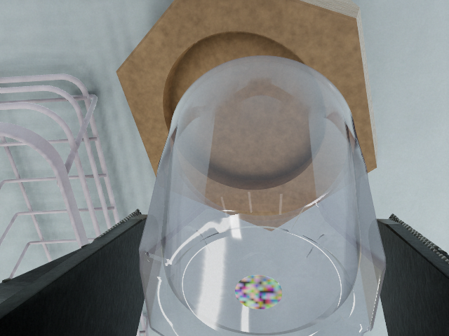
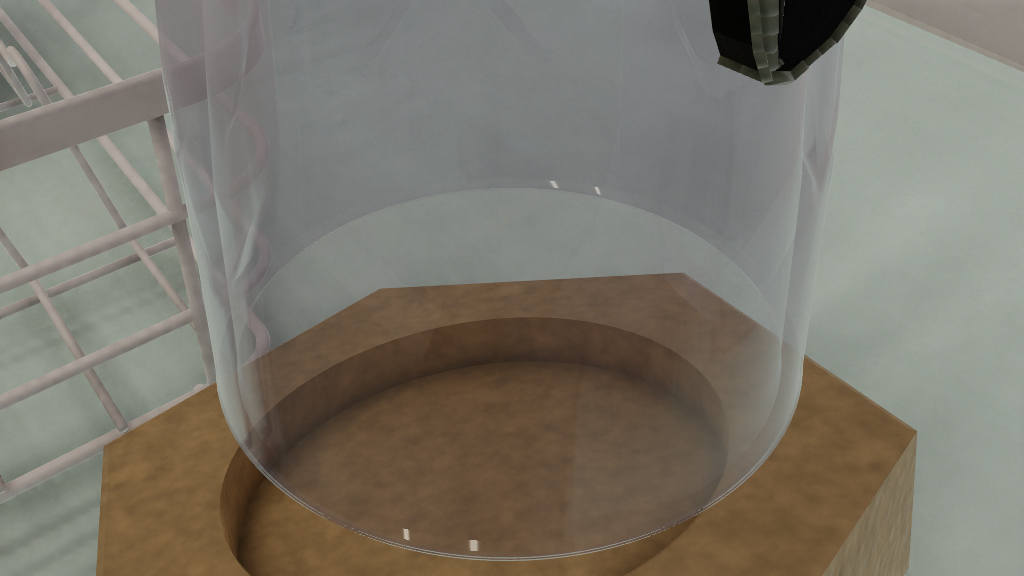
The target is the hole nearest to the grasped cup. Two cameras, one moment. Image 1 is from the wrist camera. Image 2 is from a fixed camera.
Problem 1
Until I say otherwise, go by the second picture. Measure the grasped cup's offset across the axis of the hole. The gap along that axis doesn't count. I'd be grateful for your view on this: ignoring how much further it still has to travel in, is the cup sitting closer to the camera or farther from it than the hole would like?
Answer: closer
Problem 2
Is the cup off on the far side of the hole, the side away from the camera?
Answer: No
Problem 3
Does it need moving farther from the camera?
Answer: Yes.
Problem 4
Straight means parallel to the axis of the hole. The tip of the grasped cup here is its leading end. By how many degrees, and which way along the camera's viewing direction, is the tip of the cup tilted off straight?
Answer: 12° away from the camera
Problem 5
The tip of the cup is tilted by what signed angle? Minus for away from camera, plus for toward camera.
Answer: -12°
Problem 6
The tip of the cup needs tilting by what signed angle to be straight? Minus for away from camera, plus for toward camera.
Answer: +12°
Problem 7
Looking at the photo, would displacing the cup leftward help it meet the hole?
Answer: Yes
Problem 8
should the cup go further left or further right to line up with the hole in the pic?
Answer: further left
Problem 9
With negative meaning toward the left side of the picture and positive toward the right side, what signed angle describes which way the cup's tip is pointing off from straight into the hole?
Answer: -6°
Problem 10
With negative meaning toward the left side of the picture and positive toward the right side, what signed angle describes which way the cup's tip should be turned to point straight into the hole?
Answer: +6°
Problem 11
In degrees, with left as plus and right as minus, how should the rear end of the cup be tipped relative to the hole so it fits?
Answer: +6°
